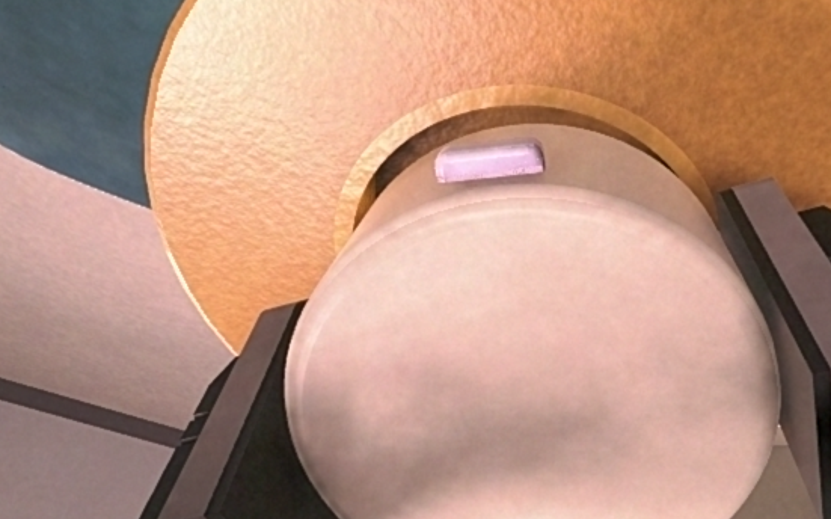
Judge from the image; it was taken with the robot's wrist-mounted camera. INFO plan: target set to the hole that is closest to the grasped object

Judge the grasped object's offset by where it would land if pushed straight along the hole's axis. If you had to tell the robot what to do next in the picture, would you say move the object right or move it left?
I'd say move it left.
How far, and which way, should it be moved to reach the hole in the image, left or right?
2.1 mm left
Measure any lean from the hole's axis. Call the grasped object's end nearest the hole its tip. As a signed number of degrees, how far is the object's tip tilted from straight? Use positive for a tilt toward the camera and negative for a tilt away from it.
-13°
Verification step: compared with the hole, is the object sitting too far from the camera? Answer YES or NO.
NO
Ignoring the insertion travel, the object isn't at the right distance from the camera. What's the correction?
Move it farther from the camera.
